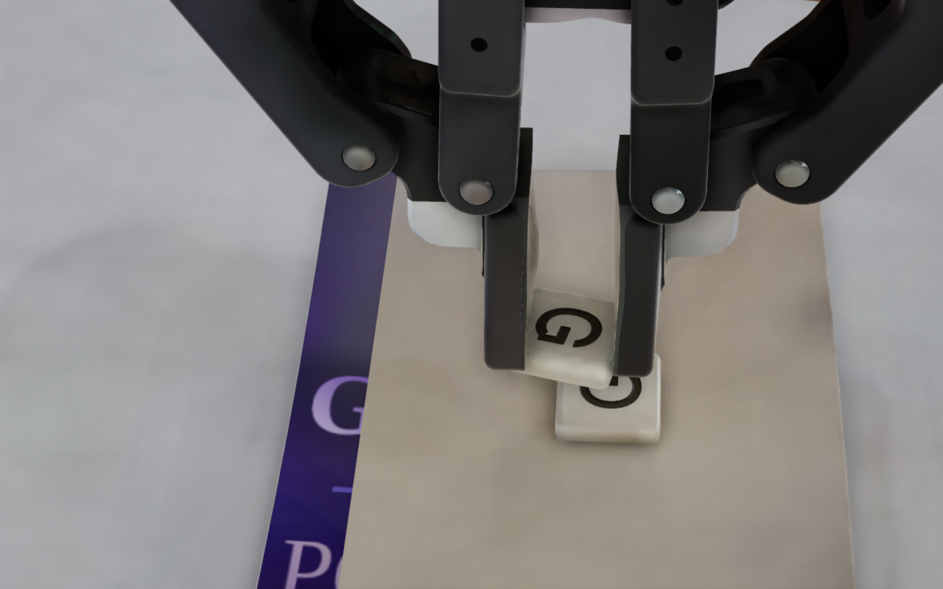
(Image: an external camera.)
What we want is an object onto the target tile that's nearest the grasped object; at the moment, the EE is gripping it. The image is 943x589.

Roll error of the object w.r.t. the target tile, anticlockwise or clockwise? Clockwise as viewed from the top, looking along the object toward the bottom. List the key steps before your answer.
Across its bottom, its midline runs from (517, 336) to (620, 357)
Matched to the target tile, that would run from (514, 344) to (622, 349)
So it's rolled about 14° clockwise
Answer: clockwise
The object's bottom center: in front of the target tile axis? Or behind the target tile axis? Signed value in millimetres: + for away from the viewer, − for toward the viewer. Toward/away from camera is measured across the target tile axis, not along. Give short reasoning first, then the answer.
Bottom at (568, 347), target tile at (608, 388)
Gap along the axis ≈ 14.7 mm
Pushed straight on, it lands at (568, 398)
Its miss has a component of 10.5 px toward the viewer
Scale that way ≈ 4.2 px/mm
Offset = 10.5 / 4.2 = 2.5 mm
Answer: -2.5
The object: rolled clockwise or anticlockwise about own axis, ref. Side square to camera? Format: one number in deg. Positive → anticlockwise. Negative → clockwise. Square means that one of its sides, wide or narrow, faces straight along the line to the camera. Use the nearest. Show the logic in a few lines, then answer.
Across its bottom, its midline runs from (517, 336) to (620, 357)
Square to the camera, that would run from (514, 345) to (622, 349)
So it's rolled about 15° clockwise
Answer: -15
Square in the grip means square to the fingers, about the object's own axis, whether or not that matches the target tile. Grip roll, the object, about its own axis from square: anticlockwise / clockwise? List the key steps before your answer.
Across its bottom, its midline runs from (517, 336) to (620, 357)
Square in the fingers, that would run from (514, 345) to (622, 349)
So it's rolled about 14° clockwise
Answer: clockwise
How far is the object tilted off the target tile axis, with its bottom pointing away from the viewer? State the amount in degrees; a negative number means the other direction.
-10
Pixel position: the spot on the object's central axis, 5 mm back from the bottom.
(569, 325)
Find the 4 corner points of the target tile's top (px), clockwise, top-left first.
(559, 346), (661, 350), (660, 431), (554, 427)
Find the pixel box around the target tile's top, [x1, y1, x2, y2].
[554, 346, 661, 431]
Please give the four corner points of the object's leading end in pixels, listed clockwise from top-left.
(532, 305), (633, 325), (606, 392), (500, 369)
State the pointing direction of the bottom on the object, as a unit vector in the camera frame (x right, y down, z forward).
[0.01, 0.79, 0.62]
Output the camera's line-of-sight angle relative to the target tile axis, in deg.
39°
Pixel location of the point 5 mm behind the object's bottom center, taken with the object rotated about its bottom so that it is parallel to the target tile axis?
(568, 329)
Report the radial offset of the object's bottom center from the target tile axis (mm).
7.9 mm
